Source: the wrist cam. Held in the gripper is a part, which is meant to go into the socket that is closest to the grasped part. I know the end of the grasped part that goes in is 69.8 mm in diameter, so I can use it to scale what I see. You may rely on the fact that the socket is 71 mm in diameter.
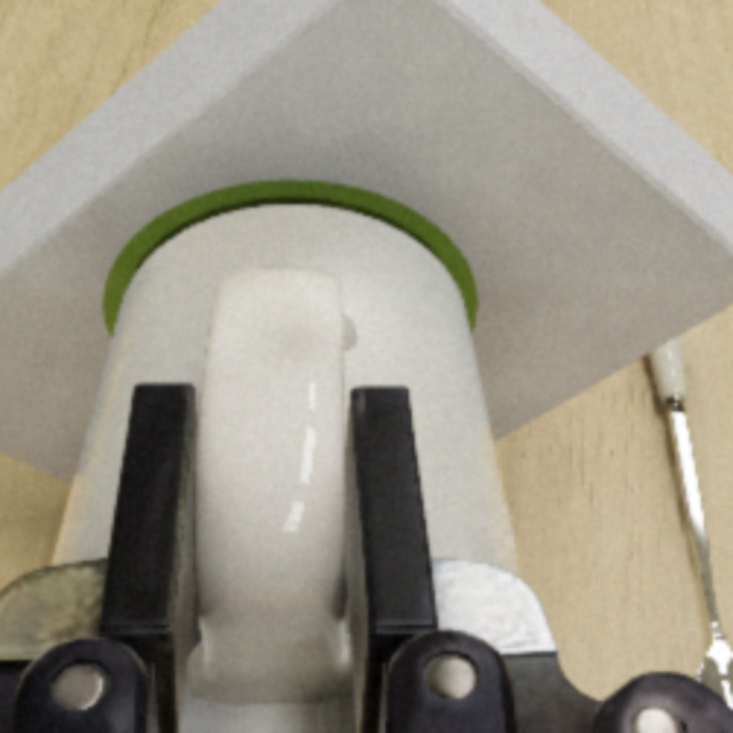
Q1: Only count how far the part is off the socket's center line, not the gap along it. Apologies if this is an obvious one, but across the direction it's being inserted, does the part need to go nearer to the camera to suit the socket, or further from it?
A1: further
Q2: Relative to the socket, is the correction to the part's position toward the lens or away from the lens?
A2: Away from the lens
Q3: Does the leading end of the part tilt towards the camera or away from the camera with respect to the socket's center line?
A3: away
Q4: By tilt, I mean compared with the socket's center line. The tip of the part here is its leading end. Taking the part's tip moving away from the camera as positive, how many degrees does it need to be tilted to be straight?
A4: -3.9°
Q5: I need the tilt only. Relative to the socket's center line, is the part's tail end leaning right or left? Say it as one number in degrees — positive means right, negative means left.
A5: -0.6
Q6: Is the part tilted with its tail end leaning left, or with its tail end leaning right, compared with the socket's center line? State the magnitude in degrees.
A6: left, 0.6°
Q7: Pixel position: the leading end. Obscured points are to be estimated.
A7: [294, 329]
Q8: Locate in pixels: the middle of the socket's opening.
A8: [292, 314]
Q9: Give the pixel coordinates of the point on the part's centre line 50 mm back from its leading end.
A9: [288, 540]
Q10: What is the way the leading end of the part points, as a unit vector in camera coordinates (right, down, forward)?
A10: [-0.05, -0.63, 0.77]
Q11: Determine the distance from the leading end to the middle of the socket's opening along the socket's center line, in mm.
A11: 18.0 mm
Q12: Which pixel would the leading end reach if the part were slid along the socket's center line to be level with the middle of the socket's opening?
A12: [295, 262]
